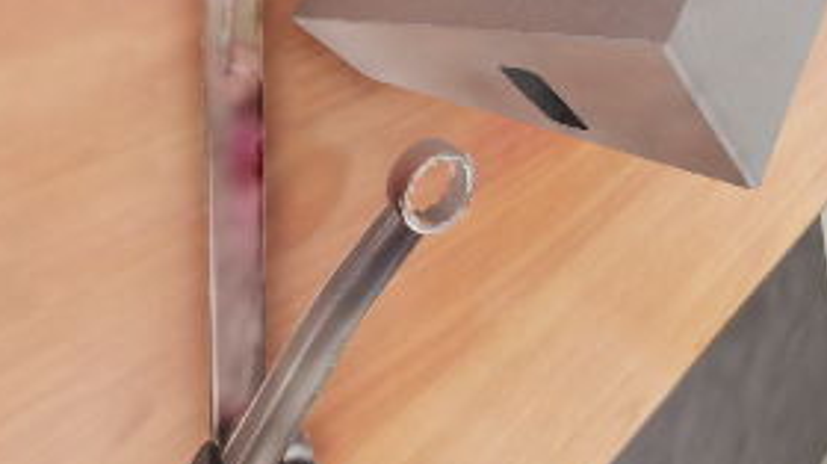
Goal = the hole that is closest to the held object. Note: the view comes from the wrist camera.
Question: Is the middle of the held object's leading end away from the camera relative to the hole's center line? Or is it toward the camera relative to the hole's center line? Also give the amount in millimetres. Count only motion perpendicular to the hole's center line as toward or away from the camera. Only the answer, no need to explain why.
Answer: 5.9 mm away
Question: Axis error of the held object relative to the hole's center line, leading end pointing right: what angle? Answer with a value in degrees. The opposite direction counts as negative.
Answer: 1
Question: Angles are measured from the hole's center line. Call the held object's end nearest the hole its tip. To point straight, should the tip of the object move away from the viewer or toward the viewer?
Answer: away
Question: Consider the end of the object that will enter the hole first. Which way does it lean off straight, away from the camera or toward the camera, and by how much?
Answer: Toward the camera, 6°
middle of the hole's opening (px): (544, 99)
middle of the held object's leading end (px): (456, 146)
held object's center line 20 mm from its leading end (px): (388, 263)
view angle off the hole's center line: 72°
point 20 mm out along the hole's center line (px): (477, 225)
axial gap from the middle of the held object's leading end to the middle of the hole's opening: 11.5 mm
